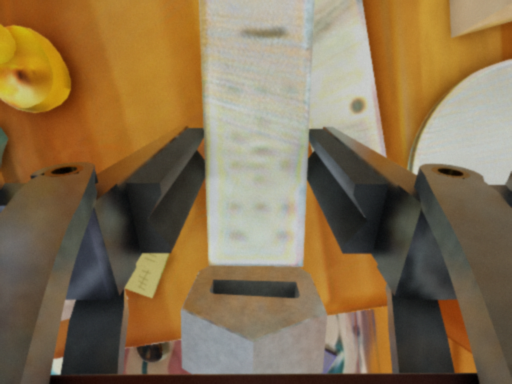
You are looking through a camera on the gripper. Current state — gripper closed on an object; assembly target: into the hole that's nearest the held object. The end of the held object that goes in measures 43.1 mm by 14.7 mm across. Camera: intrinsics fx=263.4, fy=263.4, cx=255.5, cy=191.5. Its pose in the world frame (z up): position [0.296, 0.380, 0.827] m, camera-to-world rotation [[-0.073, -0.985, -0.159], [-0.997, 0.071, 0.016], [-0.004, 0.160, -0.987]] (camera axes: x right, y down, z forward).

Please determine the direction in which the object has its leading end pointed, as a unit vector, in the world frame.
[-1.00, 0.08, 0.00]

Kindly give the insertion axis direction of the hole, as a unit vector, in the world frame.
[-0.99, 0.10, 0.00]

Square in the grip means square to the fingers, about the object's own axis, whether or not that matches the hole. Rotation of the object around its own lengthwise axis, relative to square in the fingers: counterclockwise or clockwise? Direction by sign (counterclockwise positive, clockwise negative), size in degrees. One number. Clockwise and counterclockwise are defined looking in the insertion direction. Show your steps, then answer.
Across its leading end, its midline runs from [209, 261] to [301, 262]
Square in the fingers, that would run from [209, 261] to [301, 261]
So it's rolled about 1° clockwise
Answer: -1

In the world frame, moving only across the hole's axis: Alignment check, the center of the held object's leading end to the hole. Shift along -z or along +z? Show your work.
Move right ≈ -0.1 mm, along [-0.10, -0.99, 0.01]
Move farther from the camera ≈ 8.0 mm, along [0.00, -0.01, -1.00]
z: -0.1 × 0.01 + 8.0 × -1.0 = -8.0 mm
Answer: -z

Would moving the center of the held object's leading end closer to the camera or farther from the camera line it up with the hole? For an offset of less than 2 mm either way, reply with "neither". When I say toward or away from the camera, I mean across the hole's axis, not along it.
Farther

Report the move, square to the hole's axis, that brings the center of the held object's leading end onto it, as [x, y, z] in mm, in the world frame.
[0.0, 0.1, -8.0]

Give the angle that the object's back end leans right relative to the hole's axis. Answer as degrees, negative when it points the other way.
-1

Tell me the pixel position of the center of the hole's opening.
[254, 288]

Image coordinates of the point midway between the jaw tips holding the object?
[255, 148]

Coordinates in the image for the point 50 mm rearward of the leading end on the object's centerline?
[256, 153]

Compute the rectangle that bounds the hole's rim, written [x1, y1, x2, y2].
[209, 279, 299, 298]

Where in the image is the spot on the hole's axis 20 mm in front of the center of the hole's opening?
[255, 250]

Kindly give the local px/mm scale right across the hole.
2.0

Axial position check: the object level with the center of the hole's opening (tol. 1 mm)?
No

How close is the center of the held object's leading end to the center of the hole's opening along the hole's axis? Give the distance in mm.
17.8 mm

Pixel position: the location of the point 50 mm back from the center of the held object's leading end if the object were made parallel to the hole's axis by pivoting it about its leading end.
[258, 153]

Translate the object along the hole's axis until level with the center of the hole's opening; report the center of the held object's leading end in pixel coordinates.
[254, 297]
